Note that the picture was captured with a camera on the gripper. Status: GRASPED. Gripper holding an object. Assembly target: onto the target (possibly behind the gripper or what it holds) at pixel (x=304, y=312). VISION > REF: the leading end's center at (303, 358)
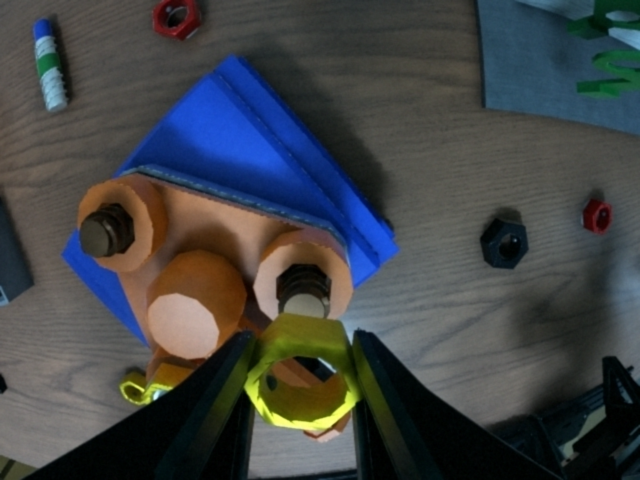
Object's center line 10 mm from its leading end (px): (303, 377)
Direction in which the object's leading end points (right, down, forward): [-0.03, -0.23, 0.97]
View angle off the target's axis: 30°

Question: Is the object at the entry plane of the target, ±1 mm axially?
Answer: No
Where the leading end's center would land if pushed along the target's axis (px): (303, 312)

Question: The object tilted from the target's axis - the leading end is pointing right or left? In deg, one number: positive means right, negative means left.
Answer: +1

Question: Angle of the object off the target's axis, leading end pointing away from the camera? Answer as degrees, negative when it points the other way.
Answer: +5

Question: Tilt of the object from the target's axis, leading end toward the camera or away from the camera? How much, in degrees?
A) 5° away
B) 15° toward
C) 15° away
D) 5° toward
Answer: A

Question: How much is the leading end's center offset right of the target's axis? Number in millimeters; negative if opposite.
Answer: -0.2

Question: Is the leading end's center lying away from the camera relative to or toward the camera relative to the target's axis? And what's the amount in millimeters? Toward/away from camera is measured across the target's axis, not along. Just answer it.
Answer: Away, 0.1 mm
